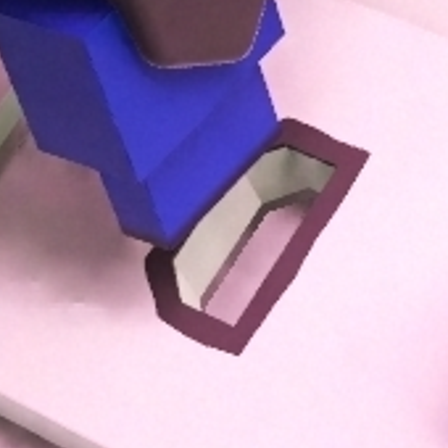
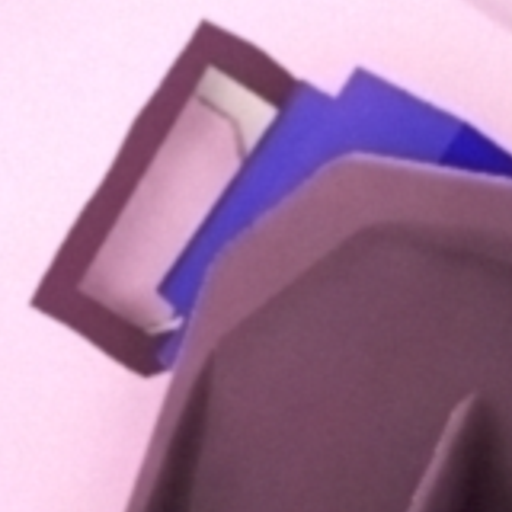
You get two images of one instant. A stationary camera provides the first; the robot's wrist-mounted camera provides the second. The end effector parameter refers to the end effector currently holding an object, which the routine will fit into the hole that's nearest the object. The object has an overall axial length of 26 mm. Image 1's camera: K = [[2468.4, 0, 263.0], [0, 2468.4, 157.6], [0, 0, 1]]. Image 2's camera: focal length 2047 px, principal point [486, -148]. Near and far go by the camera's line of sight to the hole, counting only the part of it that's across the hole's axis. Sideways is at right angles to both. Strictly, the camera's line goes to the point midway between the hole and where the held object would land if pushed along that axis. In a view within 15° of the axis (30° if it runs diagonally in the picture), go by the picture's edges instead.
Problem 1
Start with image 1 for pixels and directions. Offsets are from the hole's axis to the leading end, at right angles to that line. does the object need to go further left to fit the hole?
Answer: no

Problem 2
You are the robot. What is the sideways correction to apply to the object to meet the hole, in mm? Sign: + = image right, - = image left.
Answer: +2 mm

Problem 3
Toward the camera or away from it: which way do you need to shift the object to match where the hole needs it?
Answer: Toward

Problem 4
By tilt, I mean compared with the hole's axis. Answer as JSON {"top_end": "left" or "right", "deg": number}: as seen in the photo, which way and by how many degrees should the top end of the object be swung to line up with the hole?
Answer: {"top_end": "left", "deg": 9}

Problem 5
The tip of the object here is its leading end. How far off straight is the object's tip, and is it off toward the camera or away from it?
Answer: 16°, toward the camera

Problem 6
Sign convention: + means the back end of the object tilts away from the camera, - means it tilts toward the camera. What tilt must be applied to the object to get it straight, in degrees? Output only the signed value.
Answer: -16
